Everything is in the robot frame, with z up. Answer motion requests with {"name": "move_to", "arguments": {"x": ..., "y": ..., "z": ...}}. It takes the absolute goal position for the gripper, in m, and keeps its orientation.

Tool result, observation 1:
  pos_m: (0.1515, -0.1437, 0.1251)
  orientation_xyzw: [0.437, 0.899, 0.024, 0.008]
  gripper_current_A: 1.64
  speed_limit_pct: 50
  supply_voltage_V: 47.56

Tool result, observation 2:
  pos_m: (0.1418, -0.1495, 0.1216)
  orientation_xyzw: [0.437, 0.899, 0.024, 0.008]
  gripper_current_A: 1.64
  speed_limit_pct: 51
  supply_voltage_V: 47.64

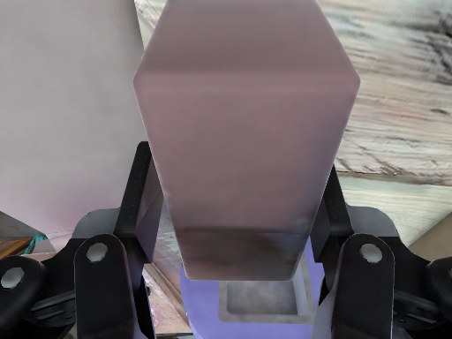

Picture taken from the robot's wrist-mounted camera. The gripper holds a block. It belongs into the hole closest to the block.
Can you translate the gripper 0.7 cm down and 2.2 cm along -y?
{"name": "move_to", "arguments": {"x": 0.1418, "y": -0.1715, "z": 0.1146}}
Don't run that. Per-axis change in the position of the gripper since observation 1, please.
(-0.0097, -0.0058, -0.0035)
